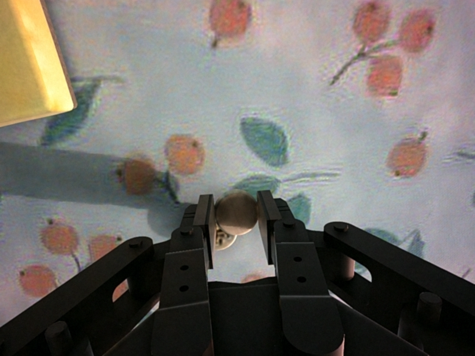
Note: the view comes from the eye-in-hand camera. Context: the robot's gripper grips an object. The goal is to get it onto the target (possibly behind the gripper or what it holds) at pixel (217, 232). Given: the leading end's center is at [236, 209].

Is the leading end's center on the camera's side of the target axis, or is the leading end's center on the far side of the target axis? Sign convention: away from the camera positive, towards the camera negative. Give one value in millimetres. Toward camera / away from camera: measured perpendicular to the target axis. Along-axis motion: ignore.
-14
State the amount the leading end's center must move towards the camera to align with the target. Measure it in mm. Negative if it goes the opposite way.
-14
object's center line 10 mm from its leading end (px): [236, 214]
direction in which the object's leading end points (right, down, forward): [-0.02, -0.17, 0.98]
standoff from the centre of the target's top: 3 mm
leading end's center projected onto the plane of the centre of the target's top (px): [235, 207]
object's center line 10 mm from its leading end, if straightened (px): [237, 215]
